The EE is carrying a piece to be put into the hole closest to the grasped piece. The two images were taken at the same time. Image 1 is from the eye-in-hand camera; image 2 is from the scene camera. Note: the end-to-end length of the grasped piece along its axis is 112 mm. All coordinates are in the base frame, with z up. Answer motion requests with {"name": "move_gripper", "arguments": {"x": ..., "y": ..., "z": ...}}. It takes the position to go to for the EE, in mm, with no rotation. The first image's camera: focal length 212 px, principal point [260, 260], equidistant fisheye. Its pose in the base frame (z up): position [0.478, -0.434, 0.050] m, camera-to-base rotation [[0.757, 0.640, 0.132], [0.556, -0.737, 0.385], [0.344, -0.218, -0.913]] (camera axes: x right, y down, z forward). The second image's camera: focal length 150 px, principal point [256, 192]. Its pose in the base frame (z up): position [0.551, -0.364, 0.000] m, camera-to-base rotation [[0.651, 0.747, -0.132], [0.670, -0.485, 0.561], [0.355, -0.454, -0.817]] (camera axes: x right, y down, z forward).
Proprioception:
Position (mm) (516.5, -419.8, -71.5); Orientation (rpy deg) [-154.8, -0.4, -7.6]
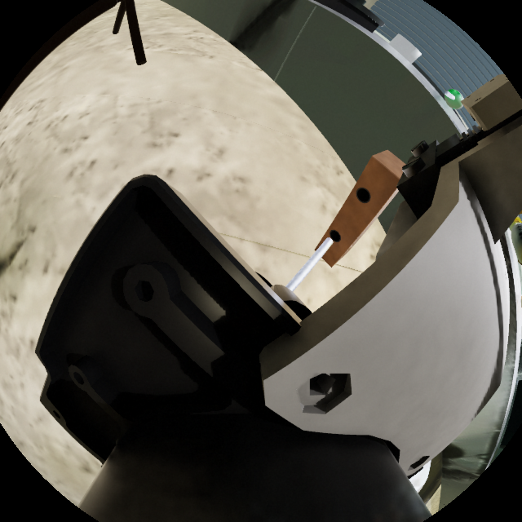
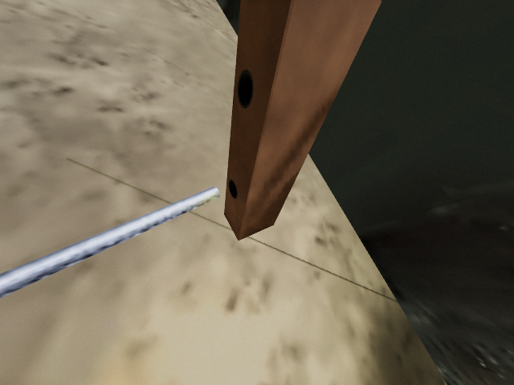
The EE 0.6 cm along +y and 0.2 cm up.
{"name": "move_gripper", "arguments": {"x": 516.5, "y": -413.8, "z": -69.5}}
